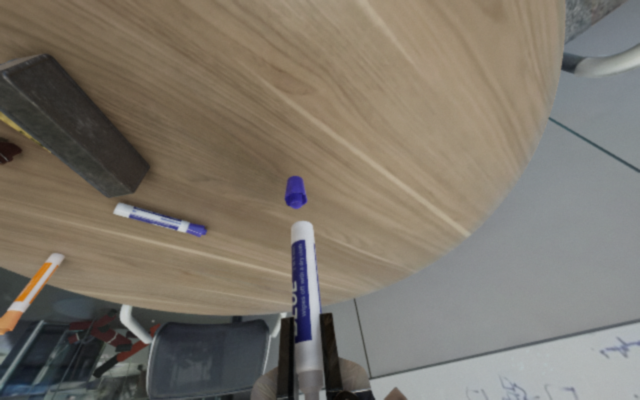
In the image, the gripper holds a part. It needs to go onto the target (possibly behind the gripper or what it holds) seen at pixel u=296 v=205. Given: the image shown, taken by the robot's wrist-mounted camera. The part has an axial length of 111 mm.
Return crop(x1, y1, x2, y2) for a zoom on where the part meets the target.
crop(260, 180, 360, 280)
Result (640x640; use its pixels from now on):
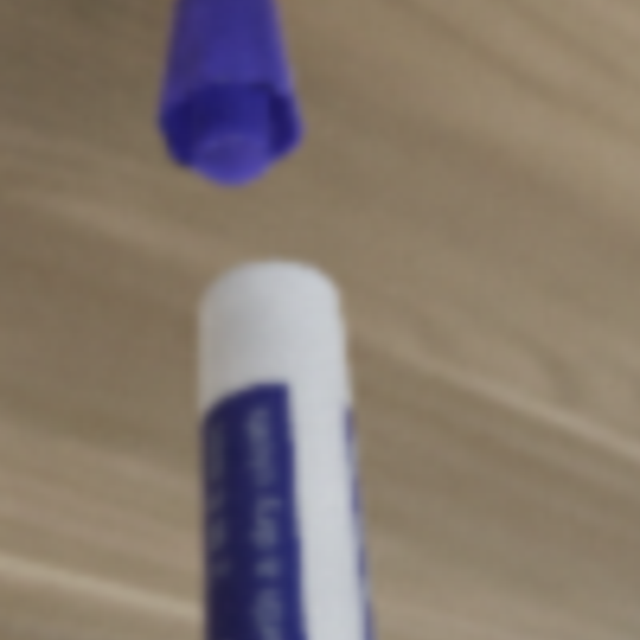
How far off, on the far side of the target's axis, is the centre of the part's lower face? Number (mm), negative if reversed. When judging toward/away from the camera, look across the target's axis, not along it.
6
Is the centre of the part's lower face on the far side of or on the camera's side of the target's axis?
Far side
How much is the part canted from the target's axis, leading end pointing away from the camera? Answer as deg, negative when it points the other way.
1
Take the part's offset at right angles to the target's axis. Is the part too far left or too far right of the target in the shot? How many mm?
Right, 4 mm
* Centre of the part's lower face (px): (269, 304)
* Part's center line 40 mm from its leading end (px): (287, 608)
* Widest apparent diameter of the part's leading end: 137 px
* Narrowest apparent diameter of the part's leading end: 84 px
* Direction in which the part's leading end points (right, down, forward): [-0.10, -0.71, 0.70]
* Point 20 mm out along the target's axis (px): (239, 285)
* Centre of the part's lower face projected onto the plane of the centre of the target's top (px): (262, 191)
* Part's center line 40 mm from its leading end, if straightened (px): (291, 611)
